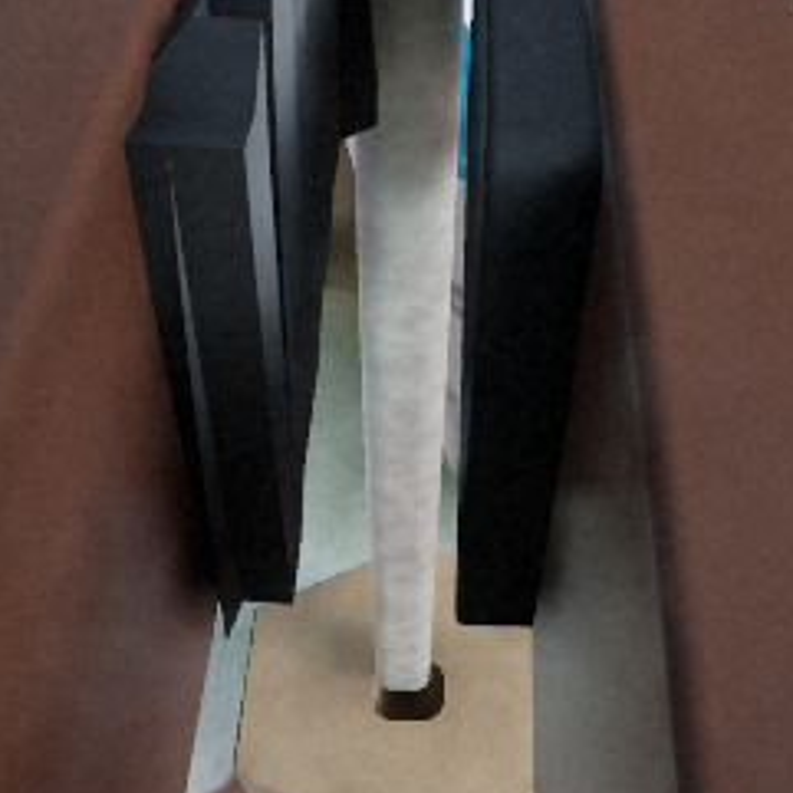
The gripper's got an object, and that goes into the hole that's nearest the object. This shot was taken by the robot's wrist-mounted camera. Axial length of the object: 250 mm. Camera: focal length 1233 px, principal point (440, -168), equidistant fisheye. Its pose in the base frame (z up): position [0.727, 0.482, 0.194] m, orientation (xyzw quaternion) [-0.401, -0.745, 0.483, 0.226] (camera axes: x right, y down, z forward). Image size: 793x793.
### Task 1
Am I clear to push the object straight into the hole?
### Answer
No. Tilt the object's top 3.3° left and 6.6° farther from the camera, pivoting on its bottom. Then push it straight in.

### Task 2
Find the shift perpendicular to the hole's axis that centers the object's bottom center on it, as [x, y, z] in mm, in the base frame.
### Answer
[0.4, 0.8, 0.0]

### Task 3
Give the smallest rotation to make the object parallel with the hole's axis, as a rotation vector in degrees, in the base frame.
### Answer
[7, -2, 0]

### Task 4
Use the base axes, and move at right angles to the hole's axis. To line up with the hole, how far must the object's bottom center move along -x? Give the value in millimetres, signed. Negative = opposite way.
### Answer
-0.4

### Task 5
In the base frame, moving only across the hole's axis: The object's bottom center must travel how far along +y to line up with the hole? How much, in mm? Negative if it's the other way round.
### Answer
0.8
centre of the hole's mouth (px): (408, 690)
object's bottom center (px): (402, 668)
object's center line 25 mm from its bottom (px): (403, 599)
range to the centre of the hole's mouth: 17.6 cm
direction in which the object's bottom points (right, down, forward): [-0.03, 0.85, 0.52]
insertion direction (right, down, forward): [0.05, 0.90, 0.43]
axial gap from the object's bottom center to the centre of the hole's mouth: 5.6 mm
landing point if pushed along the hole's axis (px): (405, 685)
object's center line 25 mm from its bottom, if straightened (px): (386, 580)
